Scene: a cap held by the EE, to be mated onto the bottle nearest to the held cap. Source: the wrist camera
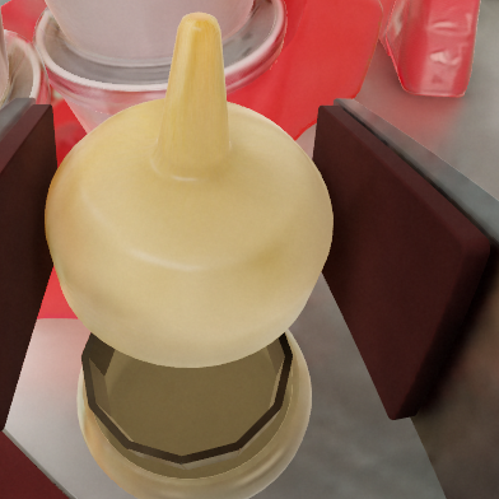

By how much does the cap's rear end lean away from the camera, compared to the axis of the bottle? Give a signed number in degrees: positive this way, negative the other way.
3
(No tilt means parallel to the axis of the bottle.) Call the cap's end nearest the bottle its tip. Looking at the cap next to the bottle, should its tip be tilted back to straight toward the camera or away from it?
Its tip should be tilted back away from the camera.
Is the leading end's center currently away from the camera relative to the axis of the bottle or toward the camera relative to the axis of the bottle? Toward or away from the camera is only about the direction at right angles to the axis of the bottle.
away
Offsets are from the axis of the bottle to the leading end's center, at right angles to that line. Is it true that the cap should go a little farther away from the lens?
No
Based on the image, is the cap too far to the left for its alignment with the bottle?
No
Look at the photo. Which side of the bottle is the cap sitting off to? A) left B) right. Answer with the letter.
B
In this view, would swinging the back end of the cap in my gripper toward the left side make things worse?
No
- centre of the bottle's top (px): (185, 358)
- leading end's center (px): (186, 249)
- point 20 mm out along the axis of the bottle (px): (174, 314)
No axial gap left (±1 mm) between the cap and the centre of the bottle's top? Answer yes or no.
no
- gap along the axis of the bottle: 12.3 mm
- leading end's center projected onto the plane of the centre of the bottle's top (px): (191, 282)
